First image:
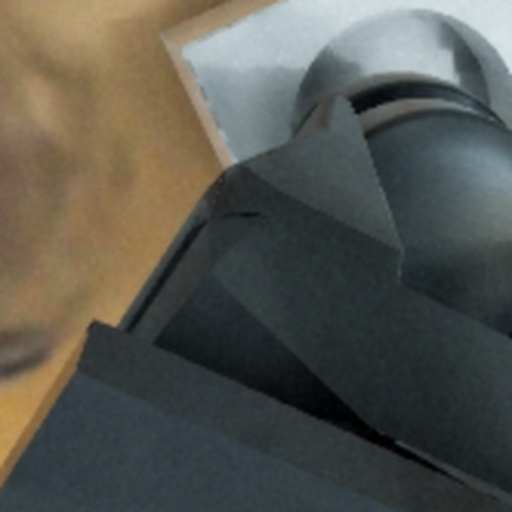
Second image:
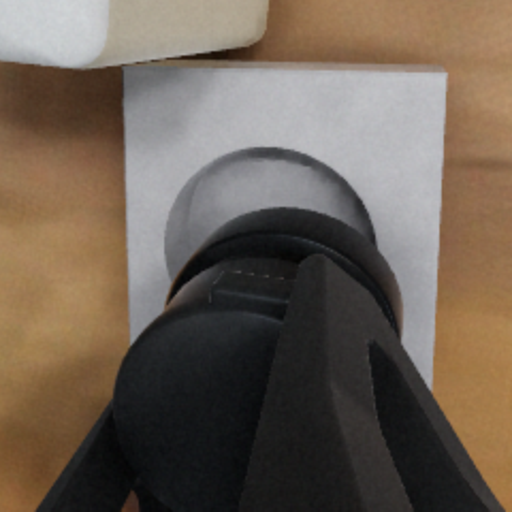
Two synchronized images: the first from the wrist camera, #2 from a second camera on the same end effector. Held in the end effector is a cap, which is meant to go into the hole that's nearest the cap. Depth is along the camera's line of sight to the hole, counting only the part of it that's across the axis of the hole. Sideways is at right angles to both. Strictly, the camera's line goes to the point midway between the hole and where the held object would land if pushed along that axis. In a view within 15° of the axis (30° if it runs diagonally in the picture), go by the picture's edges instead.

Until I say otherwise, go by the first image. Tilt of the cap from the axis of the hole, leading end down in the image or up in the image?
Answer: up
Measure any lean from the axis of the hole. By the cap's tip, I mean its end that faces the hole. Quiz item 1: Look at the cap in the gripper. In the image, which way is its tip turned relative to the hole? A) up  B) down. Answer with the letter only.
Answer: A
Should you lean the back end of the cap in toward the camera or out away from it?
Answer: away
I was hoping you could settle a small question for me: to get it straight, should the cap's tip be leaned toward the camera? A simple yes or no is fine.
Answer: Yes
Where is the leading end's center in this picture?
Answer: [396, 189]
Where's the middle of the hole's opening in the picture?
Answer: [410, 130]
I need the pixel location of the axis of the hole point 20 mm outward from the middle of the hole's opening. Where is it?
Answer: [447, 149]
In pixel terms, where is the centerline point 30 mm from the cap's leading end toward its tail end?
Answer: [436, 240]
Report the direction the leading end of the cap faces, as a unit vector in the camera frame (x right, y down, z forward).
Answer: [-0.22, -0.30, 0.93]
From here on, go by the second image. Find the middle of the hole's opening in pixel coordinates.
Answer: [267, 252]
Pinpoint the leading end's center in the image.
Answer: [290, 308]
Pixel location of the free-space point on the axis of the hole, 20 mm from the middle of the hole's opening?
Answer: [242, 289]
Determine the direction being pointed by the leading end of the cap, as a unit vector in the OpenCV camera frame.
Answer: [0.19, -0.26, 0.95]
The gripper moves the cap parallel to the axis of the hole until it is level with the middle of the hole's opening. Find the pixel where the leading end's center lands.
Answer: [297, 293]
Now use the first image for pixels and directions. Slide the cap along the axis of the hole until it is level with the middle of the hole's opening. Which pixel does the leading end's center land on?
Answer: [383, 180]
